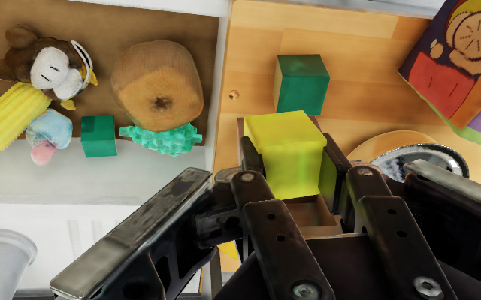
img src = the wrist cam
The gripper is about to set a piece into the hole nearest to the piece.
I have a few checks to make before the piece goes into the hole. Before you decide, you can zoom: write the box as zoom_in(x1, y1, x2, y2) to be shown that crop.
zoom_in(190, 80, 410, 300)
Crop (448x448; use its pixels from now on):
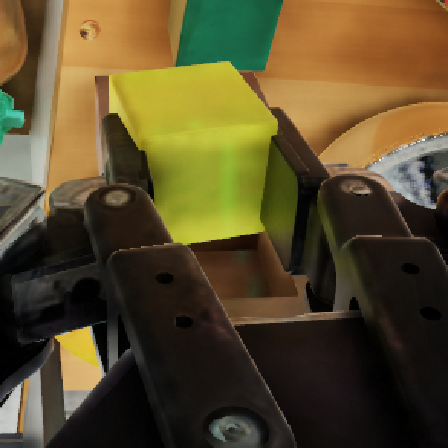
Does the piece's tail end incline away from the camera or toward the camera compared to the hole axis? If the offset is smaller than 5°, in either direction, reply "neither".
neither
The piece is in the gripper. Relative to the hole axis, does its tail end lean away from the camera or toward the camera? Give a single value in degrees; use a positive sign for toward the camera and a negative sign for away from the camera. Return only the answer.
-1.9
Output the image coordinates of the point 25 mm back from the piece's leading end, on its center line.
[187, 114]
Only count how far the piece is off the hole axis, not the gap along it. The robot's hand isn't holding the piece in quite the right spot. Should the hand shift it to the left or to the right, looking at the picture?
It should shift it to the right.
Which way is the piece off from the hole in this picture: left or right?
left
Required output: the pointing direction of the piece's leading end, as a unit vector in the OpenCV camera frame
[0.02, 0.84, 0.54]
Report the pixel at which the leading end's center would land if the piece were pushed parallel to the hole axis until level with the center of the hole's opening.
[179, 245]
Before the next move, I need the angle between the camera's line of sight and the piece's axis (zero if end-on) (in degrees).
52.6°
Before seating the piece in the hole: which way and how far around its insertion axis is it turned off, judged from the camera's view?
counterclockwise 8.9°
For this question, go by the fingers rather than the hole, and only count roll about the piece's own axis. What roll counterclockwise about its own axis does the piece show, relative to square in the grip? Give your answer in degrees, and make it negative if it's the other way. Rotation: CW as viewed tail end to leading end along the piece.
8.8
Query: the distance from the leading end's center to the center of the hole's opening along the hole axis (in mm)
13.2 mm
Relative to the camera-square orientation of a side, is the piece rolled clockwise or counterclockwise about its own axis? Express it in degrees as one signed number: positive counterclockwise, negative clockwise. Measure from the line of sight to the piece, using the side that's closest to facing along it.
19.1
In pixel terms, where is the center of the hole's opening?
[212, 248]
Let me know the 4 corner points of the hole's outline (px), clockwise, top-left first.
[136, 207], [264, 202], [299, 296], [150, 302]
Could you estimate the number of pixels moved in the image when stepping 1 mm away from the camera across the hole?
2.7
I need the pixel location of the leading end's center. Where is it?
[183, 204]
